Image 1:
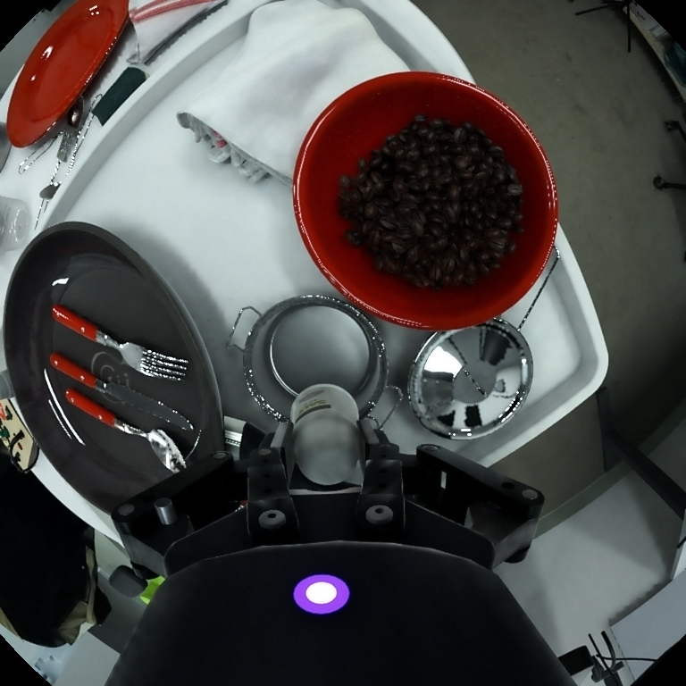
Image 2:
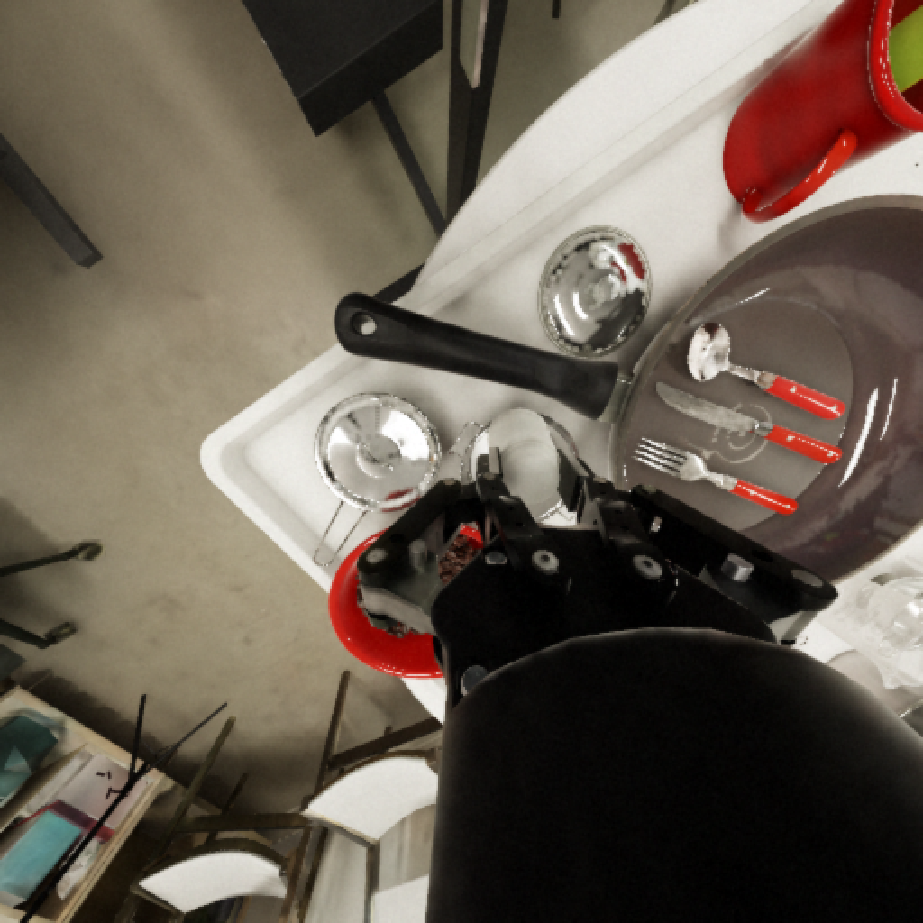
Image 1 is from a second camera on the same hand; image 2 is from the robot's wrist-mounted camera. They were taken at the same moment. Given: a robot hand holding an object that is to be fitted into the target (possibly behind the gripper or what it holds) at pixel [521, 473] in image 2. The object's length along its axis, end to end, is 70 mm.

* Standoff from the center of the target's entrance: 6.6 mm
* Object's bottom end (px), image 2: (517, 437)
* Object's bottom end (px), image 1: (324, 416)
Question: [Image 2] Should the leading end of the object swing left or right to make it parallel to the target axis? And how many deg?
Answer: Left, 8°
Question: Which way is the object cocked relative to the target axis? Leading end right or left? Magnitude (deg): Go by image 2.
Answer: Right, 8°
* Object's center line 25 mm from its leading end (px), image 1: (325, 429)
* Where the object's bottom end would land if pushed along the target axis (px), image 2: (515, 436)
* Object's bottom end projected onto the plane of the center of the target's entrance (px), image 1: (325, 411)
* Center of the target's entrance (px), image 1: (313, 369)
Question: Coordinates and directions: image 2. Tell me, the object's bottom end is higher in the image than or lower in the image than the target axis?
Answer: Higher
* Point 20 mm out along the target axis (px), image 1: (308, 381)
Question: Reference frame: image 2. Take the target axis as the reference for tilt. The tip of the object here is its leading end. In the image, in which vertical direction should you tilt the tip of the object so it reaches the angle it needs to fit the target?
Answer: Down
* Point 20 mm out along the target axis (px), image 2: (528, 482)
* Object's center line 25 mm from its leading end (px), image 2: (521, 451)
